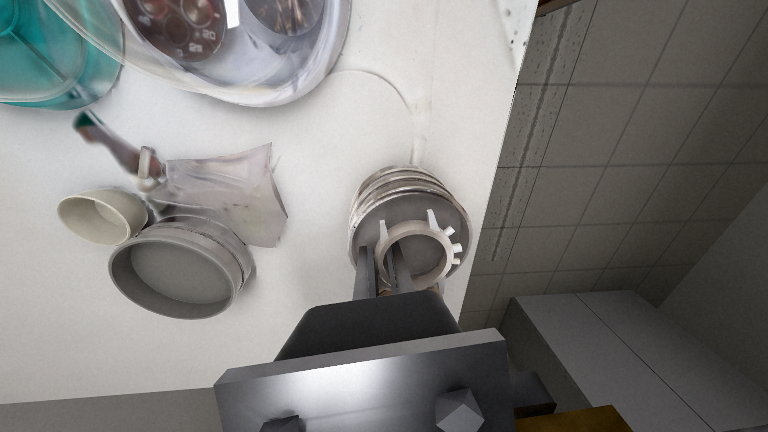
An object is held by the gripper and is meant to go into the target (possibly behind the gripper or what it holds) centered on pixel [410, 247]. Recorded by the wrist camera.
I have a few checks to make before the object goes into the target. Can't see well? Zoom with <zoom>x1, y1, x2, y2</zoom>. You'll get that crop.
<zoom>320, 130, 520, 330</zoom>
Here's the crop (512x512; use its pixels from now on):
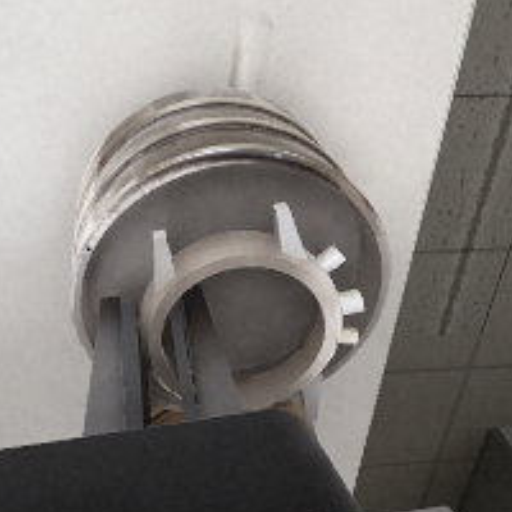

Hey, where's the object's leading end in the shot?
(235, 312)

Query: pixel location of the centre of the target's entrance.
(232, 301)

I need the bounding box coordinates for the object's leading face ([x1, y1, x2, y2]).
[141, 227, 328, 385]

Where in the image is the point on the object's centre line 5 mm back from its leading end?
(240, 326)

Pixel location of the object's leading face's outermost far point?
(256, 381)

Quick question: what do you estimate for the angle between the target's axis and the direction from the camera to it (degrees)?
39

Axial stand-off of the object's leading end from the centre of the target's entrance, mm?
2.9 mm

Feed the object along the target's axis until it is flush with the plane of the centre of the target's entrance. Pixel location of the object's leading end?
(233, 303)

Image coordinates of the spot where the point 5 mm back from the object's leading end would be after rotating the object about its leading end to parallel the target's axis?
(240, 327)

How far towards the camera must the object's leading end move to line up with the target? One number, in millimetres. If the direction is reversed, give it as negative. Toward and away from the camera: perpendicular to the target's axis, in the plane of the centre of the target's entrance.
0.5

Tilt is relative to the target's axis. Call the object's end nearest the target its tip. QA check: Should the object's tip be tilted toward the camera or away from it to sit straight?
The tip should be tilted 3° toward the camera.

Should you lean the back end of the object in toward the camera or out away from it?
away

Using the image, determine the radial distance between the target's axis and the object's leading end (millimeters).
0.5
